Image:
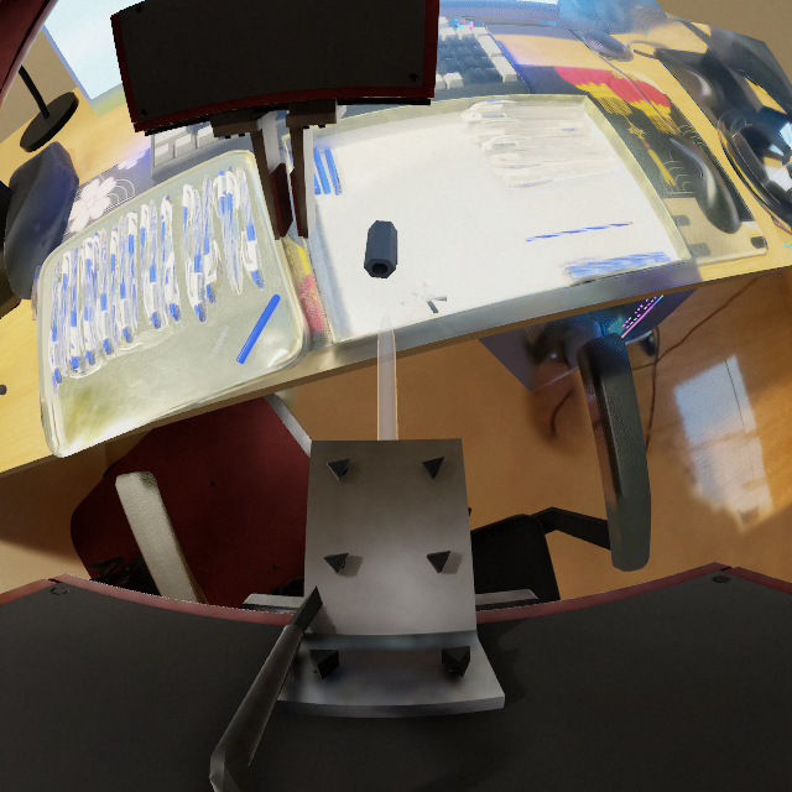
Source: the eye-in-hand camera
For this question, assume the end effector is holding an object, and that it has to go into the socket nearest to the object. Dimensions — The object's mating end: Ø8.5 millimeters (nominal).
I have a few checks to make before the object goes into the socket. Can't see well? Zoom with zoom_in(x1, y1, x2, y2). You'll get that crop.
zoom_in(320, 240, 450, 370)
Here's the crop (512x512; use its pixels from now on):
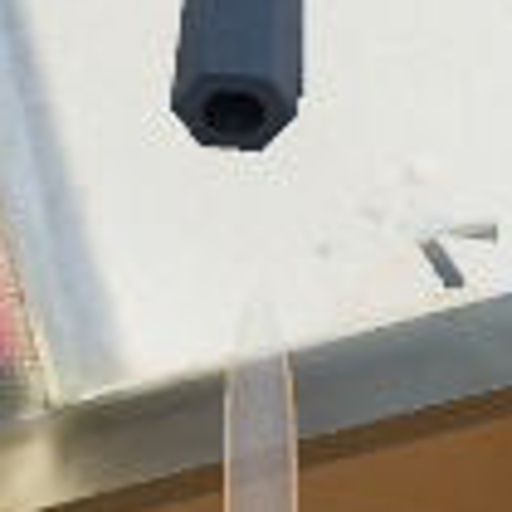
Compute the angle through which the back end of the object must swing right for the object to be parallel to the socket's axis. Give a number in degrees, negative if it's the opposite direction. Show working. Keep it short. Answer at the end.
Leading end at [258, 299]
30 mm back along its center line: [260, 494]
If it were straight, that would be at [246, 495]
The difference has a component of 13.3 px right
At about 8.25 px/mm, that's 13.3 / 8.25 = 1.6 mm
Its back end leans asin(1.6 / 30) = 3° that way, so its leading end points left
Answer: -3
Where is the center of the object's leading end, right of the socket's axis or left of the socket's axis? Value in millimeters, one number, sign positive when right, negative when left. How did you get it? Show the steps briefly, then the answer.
Leading end at [258, 299], socket at [233, 113]
Gap along the axis ≈ 36.5 mm
Pushed straight in, it lands at [269, 104]
Its miss has a component of 35.9 px right
Scale that way ≈ 6.86 px/mm
Offset = 35.9 / 6.86 = 5.2 mm
Answer: 5.2
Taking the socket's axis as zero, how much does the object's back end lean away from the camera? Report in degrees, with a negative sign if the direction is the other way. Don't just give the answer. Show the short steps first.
If it were straight, the object would be seen about 52° from end-on
It's seen about 52° from end-on
Its back end leans 52 - 52 = 0°
Answer: 0
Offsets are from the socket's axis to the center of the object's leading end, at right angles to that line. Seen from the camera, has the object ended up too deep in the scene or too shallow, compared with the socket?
Too shallow
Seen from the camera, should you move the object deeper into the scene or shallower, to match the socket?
Deeper
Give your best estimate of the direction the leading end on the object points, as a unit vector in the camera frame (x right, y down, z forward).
[-0.02, -0.89, 0.45]
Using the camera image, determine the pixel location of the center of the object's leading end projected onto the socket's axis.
[217, 308]
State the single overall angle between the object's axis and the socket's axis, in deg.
3 deg
